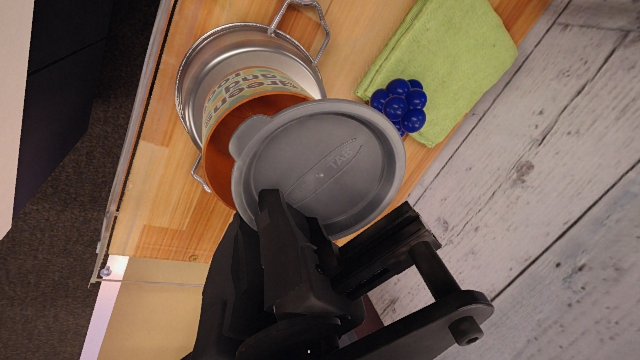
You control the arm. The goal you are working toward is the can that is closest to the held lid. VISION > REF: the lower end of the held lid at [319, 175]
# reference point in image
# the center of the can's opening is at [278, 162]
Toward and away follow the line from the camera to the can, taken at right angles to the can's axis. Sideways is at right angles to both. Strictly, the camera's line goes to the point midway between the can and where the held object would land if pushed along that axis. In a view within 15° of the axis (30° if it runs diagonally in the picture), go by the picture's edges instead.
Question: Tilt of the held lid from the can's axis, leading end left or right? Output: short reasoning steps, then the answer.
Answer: Leading end at [319, 175]
10 mm back along its center line: [325, 191]
If it were straight, that would be at [328, 189]
The difference has a component of 3.5 px left
At about 2.76 px/mm, that's 3.5 / 2.76 = 1.3 mm
Its tail end leans asin(1.3 / 10) = 7° that way, so its leading end points right
Answer: right
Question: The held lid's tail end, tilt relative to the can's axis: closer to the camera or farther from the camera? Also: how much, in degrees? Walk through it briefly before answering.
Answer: Leading end at [319, 175]
10 mm back along its center line: [325, 191]
If it were straight, that would be at [328, 189]
The difference has a component of 0.1 px farther from the camera
At about 2.08 px/mm, that's 0.1 / 2.08 = 0.0 mm
Its tail end leans asin(0.0 / 10) = 0° that way
Answer: 0 degrees
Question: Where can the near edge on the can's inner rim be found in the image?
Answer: [243, 102]
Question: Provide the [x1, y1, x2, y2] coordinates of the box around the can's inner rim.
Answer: [204, 93, 341, 215]
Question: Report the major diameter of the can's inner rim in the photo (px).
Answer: 139
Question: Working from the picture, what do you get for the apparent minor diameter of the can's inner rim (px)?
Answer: 119
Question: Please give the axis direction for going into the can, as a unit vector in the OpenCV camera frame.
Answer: [-0.33, -0.53, 0.78]
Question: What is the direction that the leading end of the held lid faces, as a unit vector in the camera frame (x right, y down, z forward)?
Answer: [-0.22, -0.59, 0.78]
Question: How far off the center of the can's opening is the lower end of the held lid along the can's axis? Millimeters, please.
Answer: 21.4 mm
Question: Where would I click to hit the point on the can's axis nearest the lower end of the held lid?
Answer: [290, 189]
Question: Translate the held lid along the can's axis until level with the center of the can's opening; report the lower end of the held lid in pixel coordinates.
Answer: [304, 150]
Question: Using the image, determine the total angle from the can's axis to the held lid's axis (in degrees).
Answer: 7
